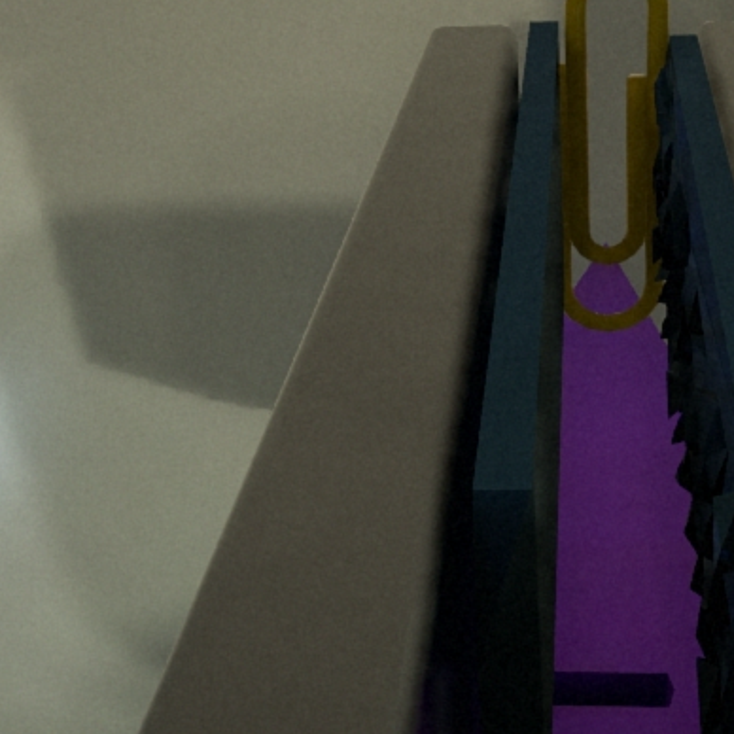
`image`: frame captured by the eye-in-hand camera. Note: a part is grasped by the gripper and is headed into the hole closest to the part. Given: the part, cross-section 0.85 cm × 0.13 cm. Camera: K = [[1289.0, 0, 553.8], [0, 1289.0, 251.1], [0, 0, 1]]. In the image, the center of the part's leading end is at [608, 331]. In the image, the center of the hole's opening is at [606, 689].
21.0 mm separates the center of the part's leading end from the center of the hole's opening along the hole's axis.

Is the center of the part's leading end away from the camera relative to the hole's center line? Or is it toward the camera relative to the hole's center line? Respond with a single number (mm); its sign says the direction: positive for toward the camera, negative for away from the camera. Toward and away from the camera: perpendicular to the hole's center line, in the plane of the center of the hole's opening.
-17

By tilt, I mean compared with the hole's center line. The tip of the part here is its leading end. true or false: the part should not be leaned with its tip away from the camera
false

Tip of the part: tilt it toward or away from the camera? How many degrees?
Away, 6°

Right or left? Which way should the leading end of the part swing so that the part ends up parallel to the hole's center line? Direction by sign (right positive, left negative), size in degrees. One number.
0

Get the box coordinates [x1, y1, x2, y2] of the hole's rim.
[538, 671, 674, 707]

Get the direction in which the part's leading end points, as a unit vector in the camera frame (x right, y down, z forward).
[0.03, 0.88, 0.48]

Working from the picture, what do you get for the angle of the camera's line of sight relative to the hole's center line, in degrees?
37 degrees

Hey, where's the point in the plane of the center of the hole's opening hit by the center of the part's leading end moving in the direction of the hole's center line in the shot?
[608, 524]

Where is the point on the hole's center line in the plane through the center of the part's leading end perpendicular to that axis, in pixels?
[606, 488]

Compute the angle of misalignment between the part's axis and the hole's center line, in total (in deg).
6 degrees
